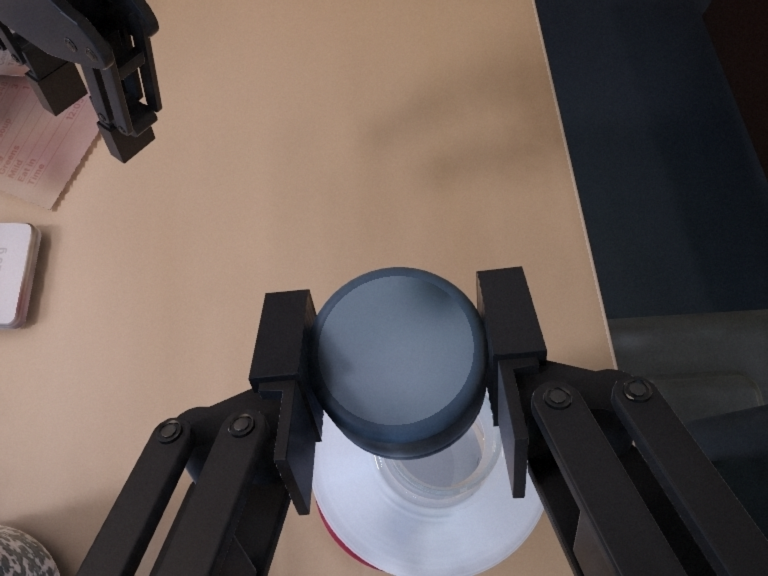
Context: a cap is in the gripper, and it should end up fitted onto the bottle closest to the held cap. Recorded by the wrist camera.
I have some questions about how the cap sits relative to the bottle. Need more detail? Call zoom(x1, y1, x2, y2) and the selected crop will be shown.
zoom(180, 206, 550, 576)
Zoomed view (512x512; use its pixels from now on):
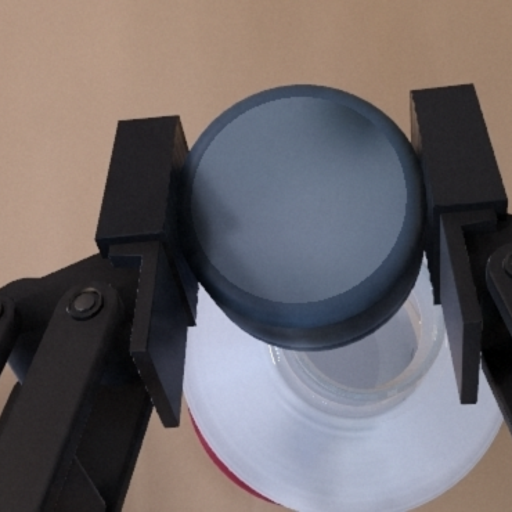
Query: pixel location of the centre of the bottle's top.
(366, 314)
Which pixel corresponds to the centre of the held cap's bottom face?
(310, 236)
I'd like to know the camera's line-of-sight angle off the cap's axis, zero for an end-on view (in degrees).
17 deg
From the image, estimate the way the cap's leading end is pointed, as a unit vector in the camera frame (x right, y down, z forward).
[0.12, 0.41, 0.90]
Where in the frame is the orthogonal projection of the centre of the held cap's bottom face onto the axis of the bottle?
(379, 302)
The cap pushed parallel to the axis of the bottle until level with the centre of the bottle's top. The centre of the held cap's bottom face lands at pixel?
(306, 255)
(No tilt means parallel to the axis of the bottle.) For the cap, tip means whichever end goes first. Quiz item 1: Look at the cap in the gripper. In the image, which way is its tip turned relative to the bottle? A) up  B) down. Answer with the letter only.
B
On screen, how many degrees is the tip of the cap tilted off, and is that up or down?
6°, down
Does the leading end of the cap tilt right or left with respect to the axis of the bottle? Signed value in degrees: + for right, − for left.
7
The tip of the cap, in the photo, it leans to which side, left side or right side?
right
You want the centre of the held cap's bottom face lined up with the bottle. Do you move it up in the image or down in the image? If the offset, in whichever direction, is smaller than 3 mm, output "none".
down
